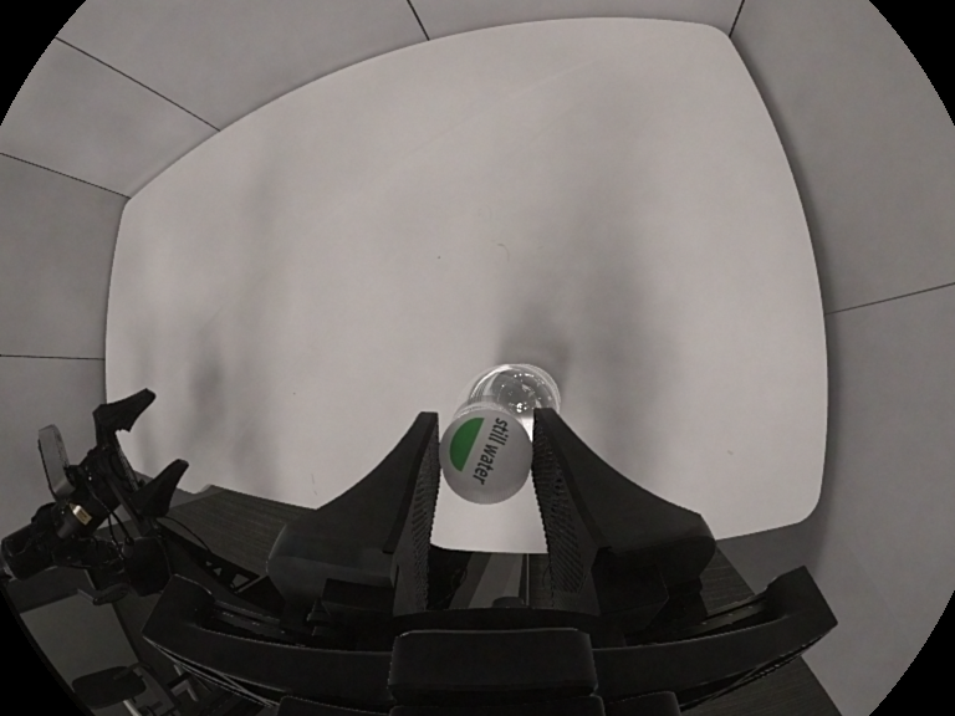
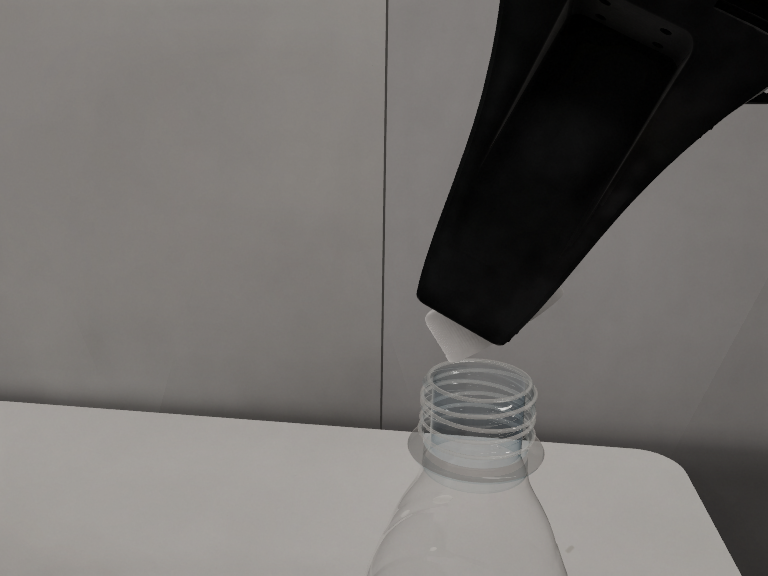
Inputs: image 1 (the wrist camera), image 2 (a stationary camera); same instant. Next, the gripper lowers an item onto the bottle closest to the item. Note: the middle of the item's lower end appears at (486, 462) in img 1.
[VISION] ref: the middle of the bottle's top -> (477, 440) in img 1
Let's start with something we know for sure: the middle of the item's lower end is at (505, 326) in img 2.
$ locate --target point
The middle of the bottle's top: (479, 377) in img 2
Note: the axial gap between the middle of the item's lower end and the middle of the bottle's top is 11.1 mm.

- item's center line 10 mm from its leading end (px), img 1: (485, 451)

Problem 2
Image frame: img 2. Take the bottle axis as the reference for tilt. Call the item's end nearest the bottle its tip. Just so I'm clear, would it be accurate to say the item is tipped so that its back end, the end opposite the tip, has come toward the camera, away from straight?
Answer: No

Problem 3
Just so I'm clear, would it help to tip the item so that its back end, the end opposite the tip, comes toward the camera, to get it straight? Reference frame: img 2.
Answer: Yes
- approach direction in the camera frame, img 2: [-0.02, 0.96, 0.28]

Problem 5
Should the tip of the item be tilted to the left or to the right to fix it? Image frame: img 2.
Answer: The tip should be tilted to the left.

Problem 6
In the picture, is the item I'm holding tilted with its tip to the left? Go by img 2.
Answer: No
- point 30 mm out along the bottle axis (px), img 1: (454, 459)
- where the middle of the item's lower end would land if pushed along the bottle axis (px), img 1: (492, 454)
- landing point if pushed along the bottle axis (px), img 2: (502, 370)

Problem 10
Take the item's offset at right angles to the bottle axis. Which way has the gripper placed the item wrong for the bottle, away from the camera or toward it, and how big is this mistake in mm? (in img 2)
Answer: Away from the camera, 5.8 mm.

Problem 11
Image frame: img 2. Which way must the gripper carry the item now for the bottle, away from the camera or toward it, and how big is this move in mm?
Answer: Toward the camera, 5.8 mm.
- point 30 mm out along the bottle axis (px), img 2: (486, 252)
